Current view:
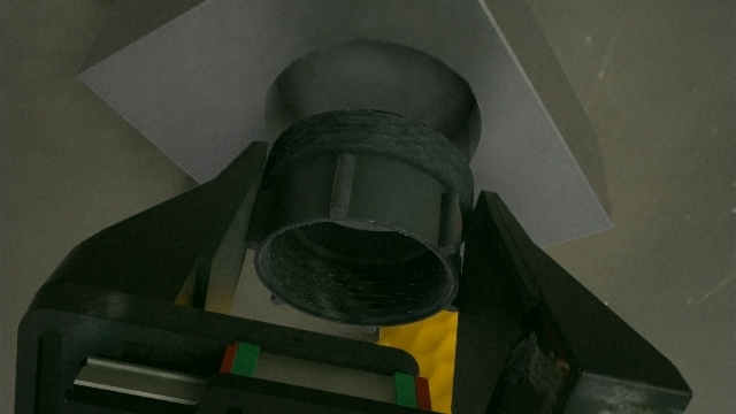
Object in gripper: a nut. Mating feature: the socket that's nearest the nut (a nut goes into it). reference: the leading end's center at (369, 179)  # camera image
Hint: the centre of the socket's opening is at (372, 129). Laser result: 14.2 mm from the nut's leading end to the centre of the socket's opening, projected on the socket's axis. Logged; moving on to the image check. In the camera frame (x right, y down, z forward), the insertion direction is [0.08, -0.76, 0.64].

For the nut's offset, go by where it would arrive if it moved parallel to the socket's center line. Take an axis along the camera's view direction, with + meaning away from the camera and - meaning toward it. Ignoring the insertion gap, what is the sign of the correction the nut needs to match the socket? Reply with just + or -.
-

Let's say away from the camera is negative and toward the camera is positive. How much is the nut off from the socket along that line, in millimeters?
-5.4 mm

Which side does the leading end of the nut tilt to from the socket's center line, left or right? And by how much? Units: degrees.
2° right

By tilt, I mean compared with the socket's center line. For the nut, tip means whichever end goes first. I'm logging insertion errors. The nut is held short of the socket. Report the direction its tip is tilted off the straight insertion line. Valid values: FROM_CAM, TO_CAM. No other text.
TO_CAM

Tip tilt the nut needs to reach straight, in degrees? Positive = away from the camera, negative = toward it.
+3°

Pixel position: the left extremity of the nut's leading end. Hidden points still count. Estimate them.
(268, 165)

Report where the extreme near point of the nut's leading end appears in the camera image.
(376, 107)

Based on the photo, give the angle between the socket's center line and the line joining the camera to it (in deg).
44

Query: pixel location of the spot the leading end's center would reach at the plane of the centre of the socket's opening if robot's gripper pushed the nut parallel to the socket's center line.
(372, 142)
